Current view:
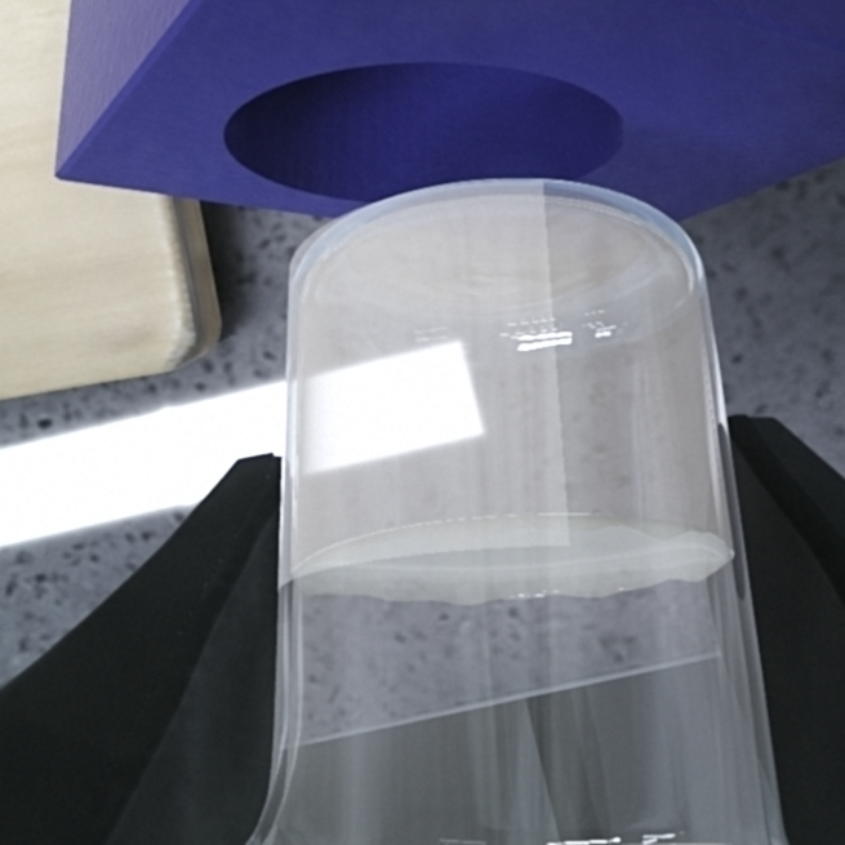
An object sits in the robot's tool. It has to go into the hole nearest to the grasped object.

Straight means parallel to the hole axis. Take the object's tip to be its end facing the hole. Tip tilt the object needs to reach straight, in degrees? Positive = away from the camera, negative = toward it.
-8°

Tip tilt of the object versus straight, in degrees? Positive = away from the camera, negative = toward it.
+8°

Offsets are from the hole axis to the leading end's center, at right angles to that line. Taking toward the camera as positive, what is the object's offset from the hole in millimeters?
2.2 mm

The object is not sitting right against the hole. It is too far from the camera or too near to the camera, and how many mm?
Too near to the camera, by 2.2 mm.

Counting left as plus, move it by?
7.4 mm

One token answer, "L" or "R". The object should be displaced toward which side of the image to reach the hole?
L

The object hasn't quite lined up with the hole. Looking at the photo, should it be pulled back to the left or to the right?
It should be pulled back to the left.
